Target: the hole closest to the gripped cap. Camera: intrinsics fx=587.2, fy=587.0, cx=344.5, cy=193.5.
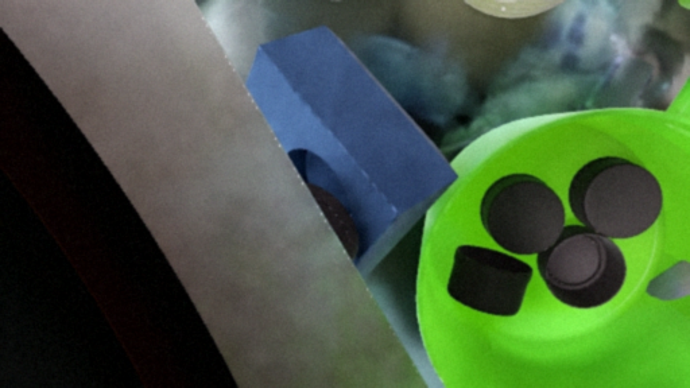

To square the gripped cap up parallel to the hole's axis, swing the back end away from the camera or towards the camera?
away

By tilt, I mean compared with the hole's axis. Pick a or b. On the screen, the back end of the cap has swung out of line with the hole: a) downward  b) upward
a

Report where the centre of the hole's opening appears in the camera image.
(313, 197)

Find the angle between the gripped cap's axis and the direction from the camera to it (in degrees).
49.0

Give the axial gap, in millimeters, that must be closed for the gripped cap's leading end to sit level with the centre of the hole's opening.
6.3 mm

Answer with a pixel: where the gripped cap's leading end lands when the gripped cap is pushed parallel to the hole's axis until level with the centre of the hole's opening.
(327, 218)

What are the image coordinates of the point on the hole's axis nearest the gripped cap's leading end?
(299, 205)

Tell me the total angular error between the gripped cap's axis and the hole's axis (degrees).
14.6
